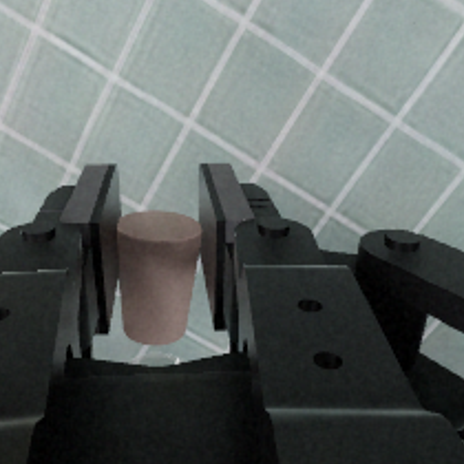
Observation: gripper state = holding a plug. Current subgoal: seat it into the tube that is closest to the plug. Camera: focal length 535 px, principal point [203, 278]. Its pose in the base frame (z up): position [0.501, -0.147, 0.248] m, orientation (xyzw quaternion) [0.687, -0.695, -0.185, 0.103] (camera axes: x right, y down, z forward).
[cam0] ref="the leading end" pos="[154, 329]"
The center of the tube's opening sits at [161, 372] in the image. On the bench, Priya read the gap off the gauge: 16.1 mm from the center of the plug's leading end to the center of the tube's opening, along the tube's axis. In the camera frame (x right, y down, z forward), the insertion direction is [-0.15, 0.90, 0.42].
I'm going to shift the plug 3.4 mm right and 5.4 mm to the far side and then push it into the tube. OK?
Not yet. Swing the plug's back end 4.6° right, pivoting on its leading end. Then make that move, and guide it straight in.
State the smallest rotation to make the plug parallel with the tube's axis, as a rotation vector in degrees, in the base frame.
[0, 2, -4]
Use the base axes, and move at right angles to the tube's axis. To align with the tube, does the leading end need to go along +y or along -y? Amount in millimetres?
-y, 2.7 mm
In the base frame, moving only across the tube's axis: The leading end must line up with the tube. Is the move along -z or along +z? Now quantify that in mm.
-z, 5.8 mm
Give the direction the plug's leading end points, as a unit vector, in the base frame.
[-0.99, 0.11, -0.03]
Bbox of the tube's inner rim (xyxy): [130, 354, 192, 391]
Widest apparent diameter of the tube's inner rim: 63 px
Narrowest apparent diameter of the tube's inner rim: 37 px
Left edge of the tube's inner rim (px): [130, 368]
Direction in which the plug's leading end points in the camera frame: [-0.08, 0.90, 0.44]
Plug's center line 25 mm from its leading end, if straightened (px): [167, 234]
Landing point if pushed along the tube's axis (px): [147, 382]
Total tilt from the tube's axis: 4.7°
